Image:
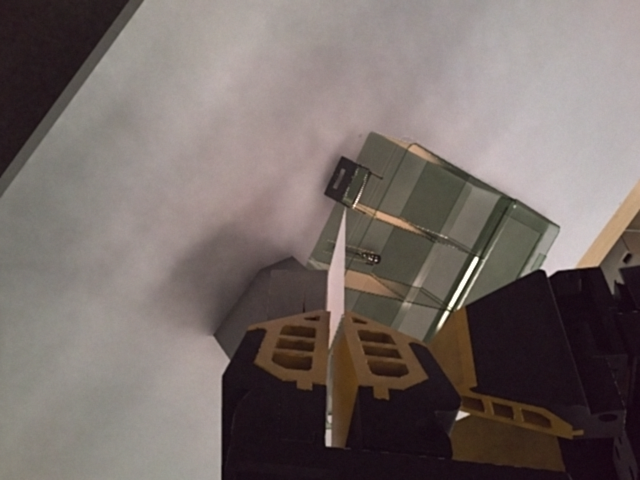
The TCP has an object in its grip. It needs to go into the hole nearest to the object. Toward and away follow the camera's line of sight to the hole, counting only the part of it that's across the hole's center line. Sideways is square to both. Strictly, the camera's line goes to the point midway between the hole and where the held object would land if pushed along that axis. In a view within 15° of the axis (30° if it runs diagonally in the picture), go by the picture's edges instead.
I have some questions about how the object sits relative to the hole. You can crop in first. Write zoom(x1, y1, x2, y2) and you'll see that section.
zoom(160, 150, 450, 440)
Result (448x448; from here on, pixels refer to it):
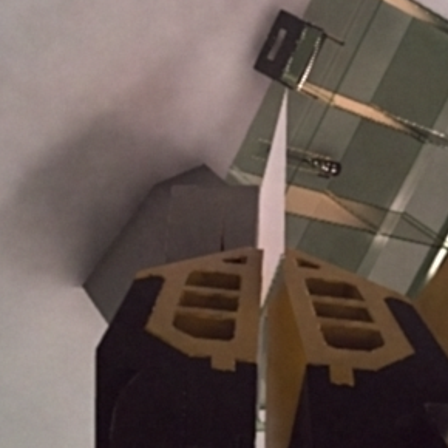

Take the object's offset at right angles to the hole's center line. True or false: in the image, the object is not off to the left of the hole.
True

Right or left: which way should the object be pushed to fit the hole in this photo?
It should be pushed to the left.

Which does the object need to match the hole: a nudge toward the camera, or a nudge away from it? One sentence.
It needs a nudge away from the camera.

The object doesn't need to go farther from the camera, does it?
Yes, it does.

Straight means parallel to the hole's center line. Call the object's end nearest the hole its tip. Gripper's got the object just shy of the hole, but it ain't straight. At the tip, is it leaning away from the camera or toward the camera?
Away

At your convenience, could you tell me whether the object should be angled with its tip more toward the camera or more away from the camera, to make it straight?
Toward
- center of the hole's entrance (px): (223, 272)
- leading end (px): (259, 258)
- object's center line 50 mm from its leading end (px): (280, 188)
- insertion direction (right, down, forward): [0.13, 0.50, 0.86]
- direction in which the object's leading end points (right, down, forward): [-0.08, 0.45, 0.89]
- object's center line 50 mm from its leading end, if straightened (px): (233, 178)
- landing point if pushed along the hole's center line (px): (270, 293)
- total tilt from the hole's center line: 12°
